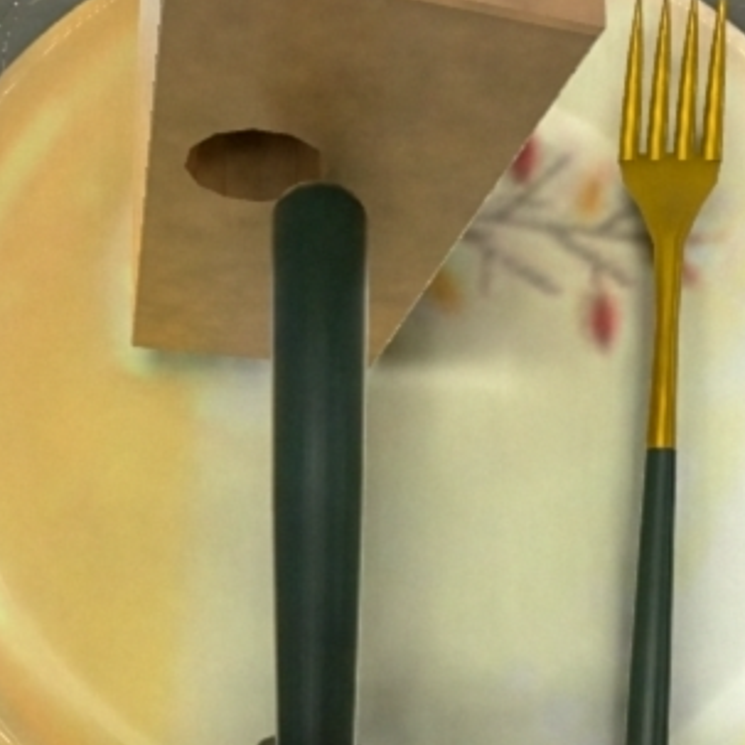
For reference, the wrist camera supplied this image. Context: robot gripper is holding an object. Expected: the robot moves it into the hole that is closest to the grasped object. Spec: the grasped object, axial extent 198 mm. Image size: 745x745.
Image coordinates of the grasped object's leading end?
(320, 193)

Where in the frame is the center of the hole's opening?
(256, 167)

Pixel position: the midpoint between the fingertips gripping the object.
(319, 725)

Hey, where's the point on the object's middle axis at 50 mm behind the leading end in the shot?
(316, 547)

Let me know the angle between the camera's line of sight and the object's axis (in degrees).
57°

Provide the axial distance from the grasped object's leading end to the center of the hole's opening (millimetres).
2.3 mm

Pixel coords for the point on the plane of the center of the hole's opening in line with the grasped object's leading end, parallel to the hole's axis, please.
(319, 177)

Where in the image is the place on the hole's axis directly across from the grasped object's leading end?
(256, 183)

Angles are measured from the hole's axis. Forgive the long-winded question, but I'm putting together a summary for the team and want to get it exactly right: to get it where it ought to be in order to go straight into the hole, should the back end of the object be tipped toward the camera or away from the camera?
Away

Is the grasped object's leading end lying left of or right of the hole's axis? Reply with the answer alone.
Right

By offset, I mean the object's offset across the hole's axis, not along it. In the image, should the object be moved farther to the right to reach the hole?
No

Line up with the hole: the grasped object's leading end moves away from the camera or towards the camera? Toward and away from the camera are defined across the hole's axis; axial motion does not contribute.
Towards

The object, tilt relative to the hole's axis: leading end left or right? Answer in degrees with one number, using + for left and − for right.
-1
